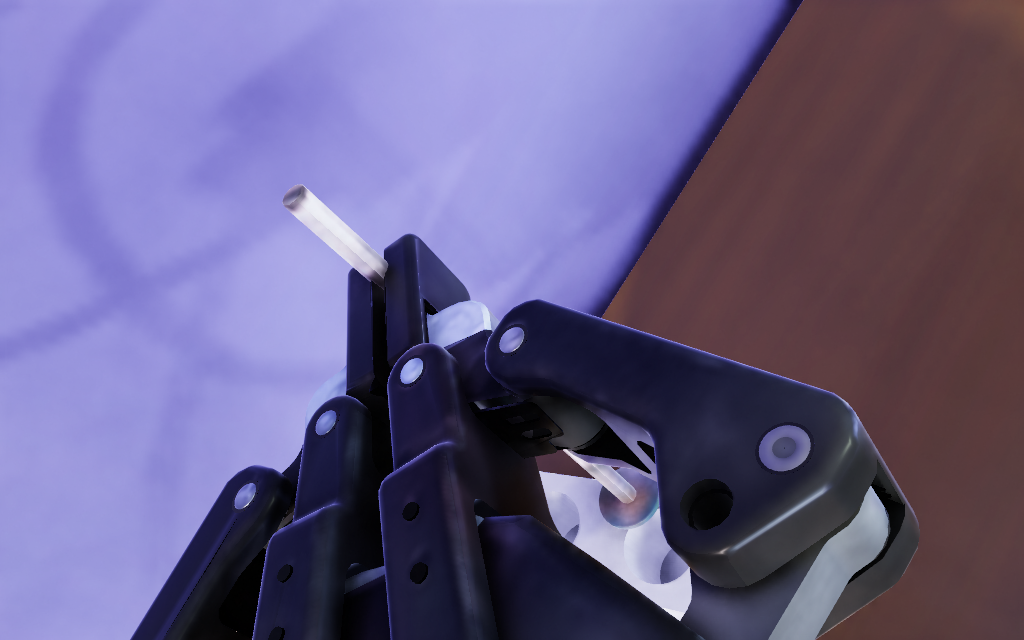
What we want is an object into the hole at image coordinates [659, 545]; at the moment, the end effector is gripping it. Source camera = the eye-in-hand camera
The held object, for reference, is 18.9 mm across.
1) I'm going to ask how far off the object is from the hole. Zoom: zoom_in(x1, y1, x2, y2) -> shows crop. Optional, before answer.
zoom_in(500, 390, 740, 630)
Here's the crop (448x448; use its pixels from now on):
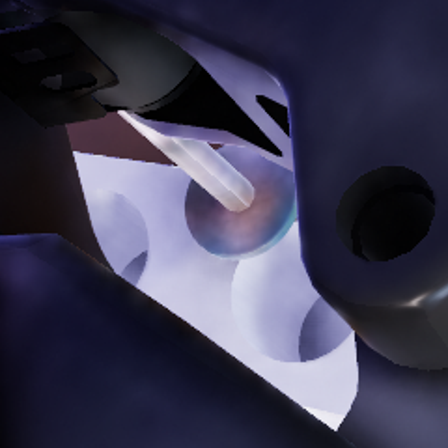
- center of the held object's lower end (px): (245, 201)
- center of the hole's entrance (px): (297, 290)
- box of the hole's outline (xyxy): [231, 221, 366, 362]
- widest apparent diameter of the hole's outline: 144 px
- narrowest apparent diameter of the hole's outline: 132 px
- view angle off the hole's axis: 27°
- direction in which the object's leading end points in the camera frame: [0.54, 0.53, 0.66]
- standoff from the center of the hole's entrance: 7 mm
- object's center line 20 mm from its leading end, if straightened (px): (190, 153)
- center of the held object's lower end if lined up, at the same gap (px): (279, 275)
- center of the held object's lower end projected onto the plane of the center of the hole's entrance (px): (262, 216)
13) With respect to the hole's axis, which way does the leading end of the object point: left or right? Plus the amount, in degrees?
right, 3°
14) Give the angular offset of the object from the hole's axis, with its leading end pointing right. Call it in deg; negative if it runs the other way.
3
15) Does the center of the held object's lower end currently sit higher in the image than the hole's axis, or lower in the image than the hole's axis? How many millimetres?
higher, 12 mm
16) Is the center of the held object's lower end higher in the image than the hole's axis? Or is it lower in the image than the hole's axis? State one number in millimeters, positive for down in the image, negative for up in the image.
-12
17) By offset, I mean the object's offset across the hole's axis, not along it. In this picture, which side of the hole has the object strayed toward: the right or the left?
It has strayed toward the left.
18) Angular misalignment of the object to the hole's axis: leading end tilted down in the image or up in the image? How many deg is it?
down, 4°
